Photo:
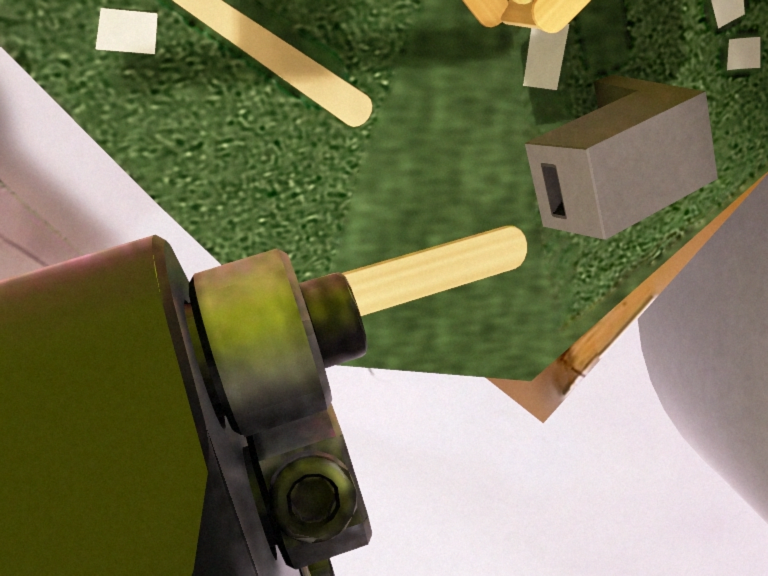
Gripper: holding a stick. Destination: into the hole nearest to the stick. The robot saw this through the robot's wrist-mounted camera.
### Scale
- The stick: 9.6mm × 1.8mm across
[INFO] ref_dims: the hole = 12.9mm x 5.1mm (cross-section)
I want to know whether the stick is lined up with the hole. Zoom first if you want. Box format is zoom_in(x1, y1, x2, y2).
zoom_in(298, 0, 768, 470)
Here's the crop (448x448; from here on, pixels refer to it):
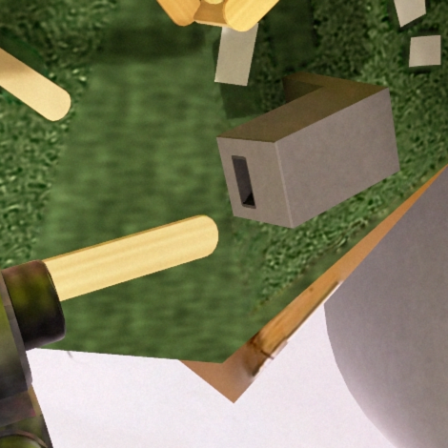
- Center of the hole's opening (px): [243, 182]
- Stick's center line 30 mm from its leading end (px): [99, 266]
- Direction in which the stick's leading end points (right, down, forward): [0.90, -0.27, 0.33]
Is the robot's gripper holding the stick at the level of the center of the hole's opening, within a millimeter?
No
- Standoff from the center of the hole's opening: 25 mm
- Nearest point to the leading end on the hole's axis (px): [168, 219]
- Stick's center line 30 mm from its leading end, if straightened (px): [111, 286]
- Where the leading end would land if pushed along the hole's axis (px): [295, 190]
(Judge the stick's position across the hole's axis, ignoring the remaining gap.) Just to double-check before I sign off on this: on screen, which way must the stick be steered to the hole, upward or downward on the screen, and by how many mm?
Upward, 8 mm
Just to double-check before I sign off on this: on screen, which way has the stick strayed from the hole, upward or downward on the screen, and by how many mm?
Downward, 8 mm
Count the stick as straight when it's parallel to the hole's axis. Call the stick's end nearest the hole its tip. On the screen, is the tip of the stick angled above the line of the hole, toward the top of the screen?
No
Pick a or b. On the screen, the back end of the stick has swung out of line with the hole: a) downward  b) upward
b
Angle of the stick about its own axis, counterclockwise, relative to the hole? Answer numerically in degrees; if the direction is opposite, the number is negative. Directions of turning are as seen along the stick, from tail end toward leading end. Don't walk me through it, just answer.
1
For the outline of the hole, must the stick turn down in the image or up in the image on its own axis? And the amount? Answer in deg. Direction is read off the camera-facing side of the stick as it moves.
Down, 1 degree
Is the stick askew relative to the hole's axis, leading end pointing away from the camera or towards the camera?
Towards
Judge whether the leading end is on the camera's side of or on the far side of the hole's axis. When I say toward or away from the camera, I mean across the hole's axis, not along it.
Camera's side
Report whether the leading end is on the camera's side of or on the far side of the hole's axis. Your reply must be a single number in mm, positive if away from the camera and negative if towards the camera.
-17
